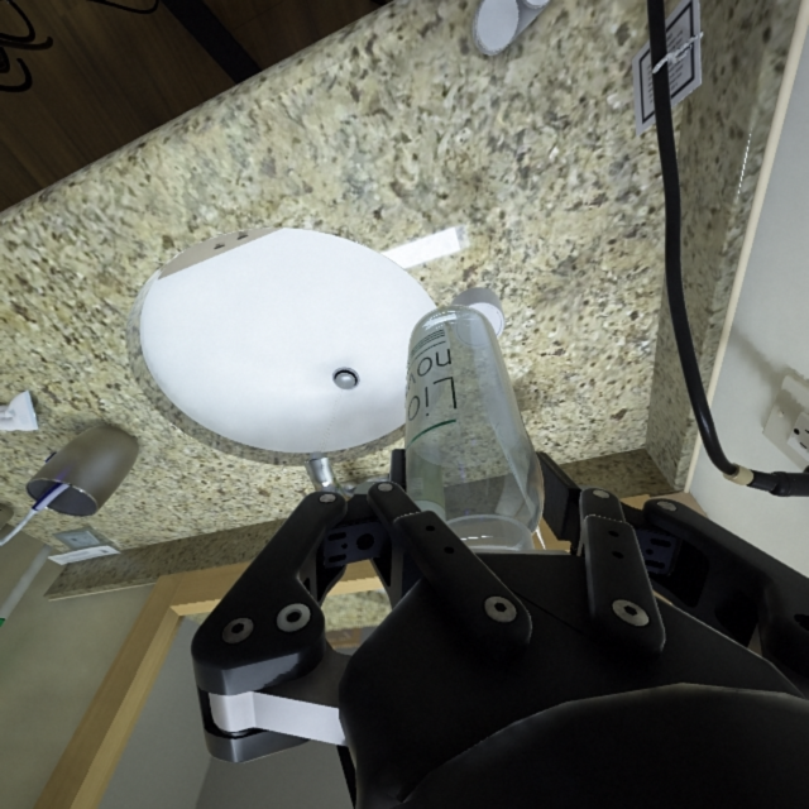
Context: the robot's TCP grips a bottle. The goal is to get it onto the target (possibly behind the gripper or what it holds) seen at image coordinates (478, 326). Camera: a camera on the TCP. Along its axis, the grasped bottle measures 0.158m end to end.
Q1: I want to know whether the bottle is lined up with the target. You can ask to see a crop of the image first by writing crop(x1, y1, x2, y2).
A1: crop(320, 230, 590, 500)
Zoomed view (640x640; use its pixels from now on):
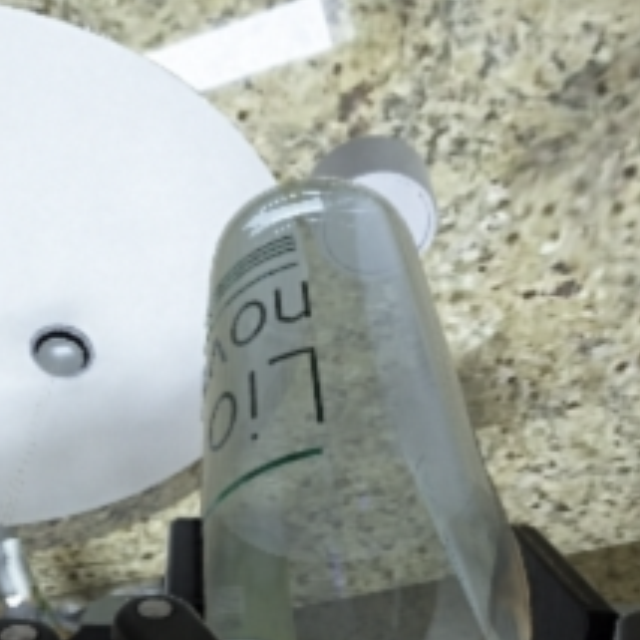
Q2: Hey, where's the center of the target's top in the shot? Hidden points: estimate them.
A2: [376, 227]
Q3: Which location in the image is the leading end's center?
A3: [311, 263]
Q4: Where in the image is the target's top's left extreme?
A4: [316, 243]
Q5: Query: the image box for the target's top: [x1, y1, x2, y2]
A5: [315, 170, 437, 280]
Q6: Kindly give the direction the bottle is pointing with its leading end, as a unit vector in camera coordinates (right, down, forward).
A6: [0.02, -0.71, 0.71]
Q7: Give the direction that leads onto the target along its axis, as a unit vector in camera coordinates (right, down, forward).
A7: [0.02, -0.64, 0.77]
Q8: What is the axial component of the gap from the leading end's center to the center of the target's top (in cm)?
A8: 0.5 cm
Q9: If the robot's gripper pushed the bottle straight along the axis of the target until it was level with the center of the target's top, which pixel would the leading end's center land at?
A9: [310, 254]
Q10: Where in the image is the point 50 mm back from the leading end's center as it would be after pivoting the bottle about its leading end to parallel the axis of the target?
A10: [329, 372]
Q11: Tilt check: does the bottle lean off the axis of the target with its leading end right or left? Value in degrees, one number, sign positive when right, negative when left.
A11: 1
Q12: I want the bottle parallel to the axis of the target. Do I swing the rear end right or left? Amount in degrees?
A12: right, 1°
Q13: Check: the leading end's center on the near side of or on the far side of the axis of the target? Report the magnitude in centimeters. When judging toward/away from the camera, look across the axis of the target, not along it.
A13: far side, 0.3 cm
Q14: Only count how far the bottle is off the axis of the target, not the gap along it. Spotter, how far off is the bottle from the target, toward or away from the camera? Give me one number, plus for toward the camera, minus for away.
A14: -3 mm
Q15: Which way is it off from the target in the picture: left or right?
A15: Left
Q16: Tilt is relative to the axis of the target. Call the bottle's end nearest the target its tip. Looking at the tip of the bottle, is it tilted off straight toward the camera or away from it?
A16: Toward
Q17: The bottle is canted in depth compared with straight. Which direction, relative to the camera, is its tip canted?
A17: Toward the camera
